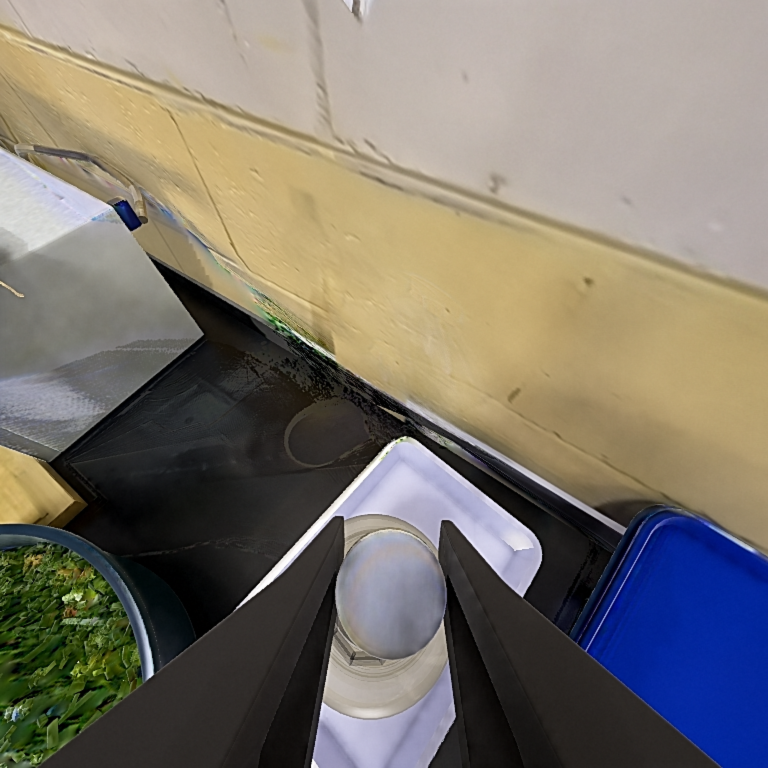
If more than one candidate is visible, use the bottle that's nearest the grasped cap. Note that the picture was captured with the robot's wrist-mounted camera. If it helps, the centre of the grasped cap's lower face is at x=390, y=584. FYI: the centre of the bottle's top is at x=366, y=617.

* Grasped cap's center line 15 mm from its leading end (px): x=390, y=589
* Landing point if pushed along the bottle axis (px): x=389, y=584
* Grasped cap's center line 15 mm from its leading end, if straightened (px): x=391, y=584
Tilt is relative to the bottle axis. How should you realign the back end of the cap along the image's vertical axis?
Tilt it up
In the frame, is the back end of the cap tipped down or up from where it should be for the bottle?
down
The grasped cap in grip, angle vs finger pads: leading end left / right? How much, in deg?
0°
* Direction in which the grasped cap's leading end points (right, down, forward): [0.01, 0.45, 0.89]
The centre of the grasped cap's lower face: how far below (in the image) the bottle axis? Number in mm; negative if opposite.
-9.1
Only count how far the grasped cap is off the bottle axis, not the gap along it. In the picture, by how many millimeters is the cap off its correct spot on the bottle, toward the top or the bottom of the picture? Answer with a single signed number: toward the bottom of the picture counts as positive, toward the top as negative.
-9.1 mm
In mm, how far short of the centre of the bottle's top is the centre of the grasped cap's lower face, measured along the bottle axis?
Hard to tell when looking along the axis: probably 2 to 16 mm. A look from the side would settle it.
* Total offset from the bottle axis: 11.8 mm
